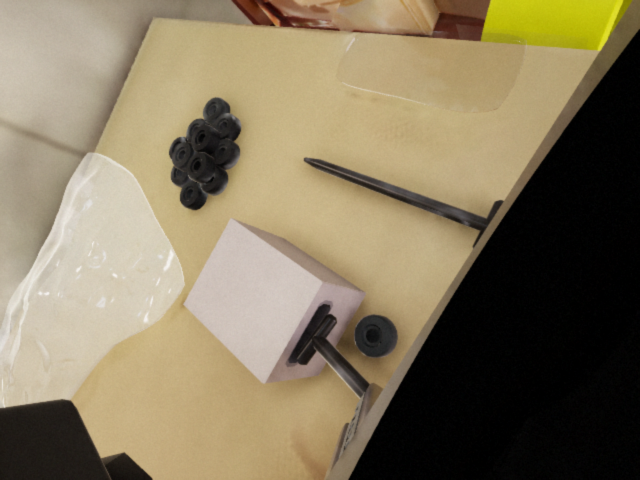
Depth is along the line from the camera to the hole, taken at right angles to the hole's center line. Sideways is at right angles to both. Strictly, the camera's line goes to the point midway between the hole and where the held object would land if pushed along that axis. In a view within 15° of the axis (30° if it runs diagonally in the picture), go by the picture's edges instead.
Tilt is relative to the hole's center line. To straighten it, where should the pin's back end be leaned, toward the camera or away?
It should be leaned away from the camera.
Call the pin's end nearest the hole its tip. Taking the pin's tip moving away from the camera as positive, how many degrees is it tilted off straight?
14°
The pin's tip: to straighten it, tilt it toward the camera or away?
Toward, by 14°.
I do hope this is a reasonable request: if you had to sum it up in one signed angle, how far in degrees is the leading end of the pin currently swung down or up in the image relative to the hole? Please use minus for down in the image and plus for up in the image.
+6°
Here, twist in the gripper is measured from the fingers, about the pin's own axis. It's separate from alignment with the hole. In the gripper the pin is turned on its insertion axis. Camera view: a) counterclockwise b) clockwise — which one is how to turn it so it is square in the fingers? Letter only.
a
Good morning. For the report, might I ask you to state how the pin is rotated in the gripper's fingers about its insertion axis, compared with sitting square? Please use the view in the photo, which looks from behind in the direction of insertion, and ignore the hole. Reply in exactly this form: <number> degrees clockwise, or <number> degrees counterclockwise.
10 degrees clockwise
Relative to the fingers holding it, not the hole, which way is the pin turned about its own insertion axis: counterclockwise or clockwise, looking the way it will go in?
Clockwise
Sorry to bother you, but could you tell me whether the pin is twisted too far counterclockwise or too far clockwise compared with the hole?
Clockwise
